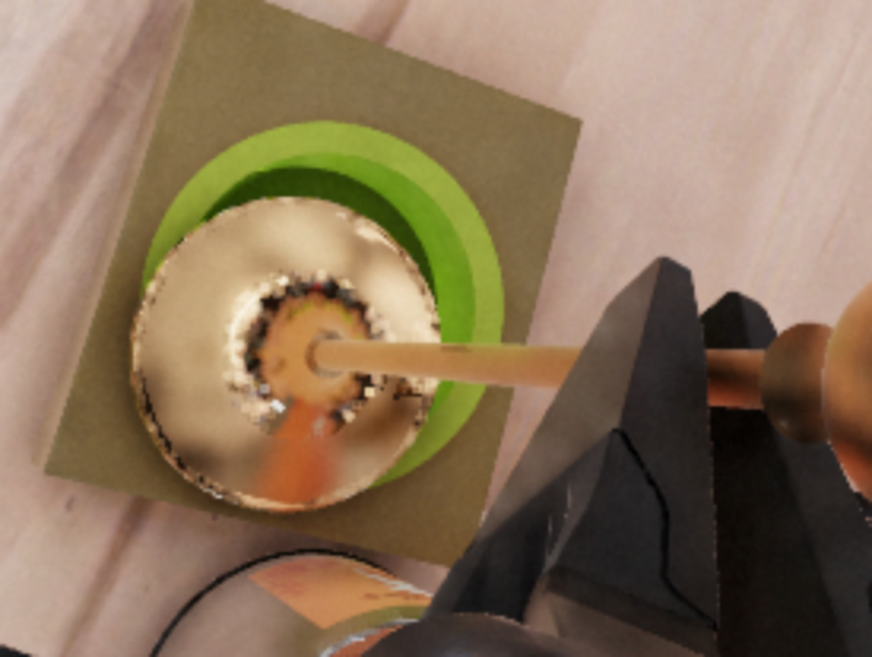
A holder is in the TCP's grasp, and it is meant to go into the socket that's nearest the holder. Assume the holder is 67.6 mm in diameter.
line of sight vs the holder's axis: 14°
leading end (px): (289, 352)
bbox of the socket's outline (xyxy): [174, 153, 475, 462]
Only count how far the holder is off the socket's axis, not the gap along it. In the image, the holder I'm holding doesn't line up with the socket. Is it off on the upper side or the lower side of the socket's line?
lower
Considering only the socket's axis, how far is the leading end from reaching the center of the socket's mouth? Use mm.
Unclear at this size: probably 0 to 24 mm. A closer look would help.
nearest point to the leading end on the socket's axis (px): (333, 305)
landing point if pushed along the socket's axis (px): (287, 352)
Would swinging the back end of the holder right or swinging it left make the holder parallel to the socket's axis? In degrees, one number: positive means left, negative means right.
0
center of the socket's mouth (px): (331, 306)
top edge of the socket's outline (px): (333, 152)
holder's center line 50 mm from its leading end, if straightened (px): (354, 353)
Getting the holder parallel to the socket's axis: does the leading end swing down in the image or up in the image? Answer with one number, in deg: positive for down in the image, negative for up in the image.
+1
